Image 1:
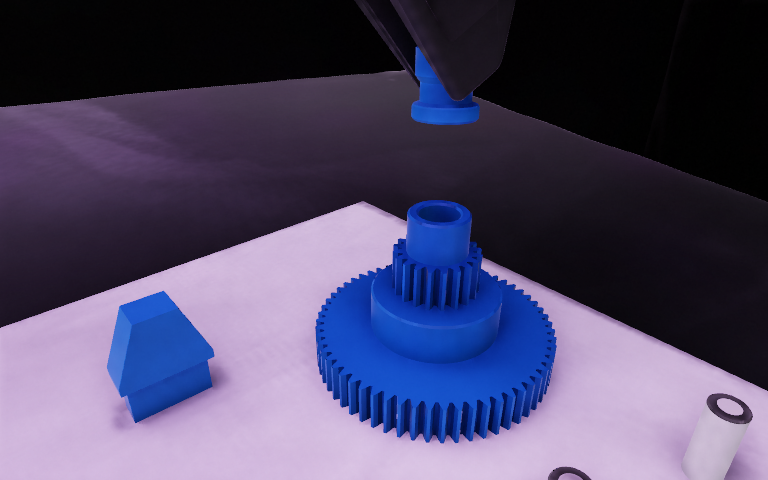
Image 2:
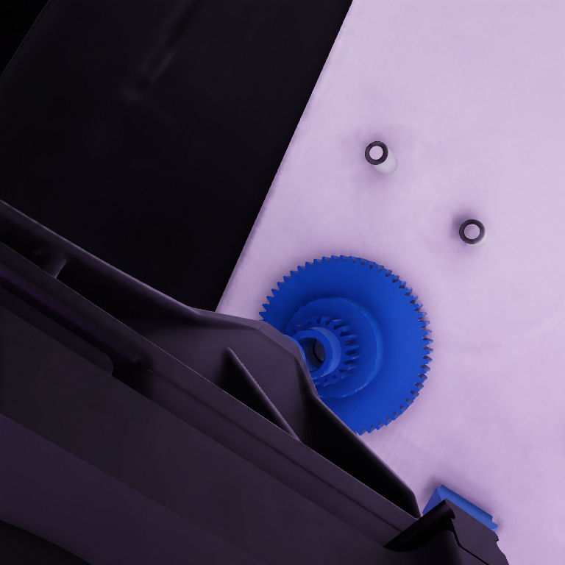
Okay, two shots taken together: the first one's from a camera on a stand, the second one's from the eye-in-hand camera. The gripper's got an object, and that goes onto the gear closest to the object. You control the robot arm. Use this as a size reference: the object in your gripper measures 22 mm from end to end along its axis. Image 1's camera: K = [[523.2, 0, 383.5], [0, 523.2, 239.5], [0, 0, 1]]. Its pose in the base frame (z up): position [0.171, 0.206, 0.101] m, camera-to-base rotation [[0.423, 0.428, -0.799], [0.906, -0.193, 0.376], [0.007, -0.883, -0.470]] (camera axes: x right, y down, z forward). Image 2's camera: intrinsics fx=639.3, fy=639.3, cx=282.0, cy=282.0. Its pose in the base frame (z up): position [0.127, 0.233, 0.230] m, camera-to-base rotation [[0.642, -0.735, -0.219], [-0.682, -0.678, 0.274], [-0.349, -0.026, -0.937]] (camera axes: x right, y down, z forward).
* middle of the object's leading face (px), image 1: [444, 119]
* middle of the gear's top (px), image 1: [439, 212]
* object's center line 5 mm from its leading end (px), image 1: [445, 95]
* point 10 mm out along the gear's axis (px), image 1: [442, 172]
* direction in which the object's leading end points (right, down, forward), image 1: [-0.01, 0.92, 0.38]
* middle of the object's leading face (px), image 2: [281, 361]
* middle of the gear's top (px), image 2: [307, 354]
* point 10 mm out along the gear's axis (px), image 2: [296, 356]
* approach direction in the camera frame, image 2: [0.35, 0.03, 0.94]
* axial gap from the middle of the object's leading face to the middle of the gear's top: 0.022 m
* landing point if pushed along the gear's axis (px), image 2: [307, 354]
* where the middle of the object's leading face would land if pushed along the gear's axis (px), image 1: [438, 212]
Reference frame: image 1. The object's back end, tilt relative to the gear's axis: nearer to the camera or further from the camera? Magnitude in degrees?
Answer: 5.5° further
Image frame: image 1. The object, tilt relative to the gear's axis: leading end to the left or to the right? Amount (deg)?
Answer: 0.8° right
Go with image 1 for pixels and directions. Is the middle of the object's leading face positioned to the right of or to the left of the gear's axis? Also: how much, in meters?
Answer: 0.000 m
